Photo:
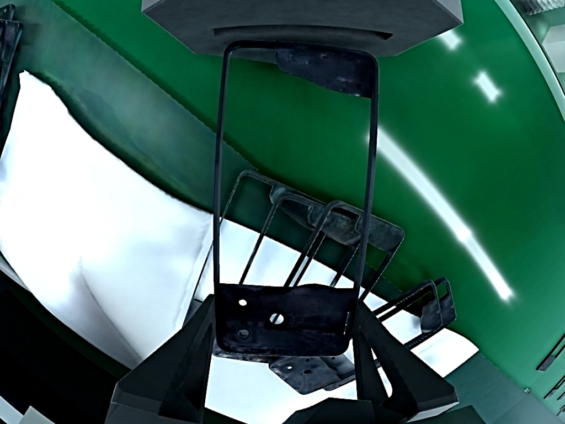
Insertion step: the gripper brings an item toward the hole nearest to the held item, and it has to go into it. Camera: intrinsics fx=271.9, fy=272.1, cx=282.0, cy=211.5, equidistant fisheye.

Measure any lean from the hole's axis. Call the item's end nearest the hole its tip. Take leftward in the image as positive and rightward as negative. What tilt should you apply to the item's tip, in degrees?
4°

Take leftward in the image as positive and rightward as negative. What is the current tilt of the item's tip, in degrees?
-4°

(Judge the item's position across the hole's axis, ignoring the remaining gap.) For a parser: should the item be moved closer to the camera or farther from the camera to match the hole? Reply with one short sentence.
It should be moved closer to the camera.

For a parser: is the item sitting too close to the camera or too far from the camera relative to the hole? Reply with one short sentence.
It is too far from the camera.

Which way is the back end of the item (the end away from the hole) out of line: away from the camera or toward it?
Toward it

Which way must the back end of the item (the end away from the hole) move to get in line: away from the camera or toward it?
Away from the camera

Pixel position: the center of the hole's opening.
(303, 28)

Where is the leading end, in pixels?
(303, 44)

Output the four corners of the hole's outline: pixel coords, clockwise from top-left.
(208, 29), (394, 34), (385, 40), (213, 36)

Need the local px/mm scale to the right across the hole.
2.2

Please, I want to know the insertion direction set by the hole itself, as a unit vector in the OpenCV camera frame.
[-0.01, -0.95, -0.32]

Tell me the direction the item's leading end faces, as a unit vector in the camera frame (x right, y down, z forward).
[0.06, -0.98, -0.17]

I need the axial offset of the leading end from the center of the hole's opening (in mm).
3.1 mm

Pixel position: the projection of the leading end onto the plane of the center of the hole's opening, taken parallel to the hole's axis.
(303, 39)

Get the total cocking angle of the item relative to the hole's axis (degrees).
10°
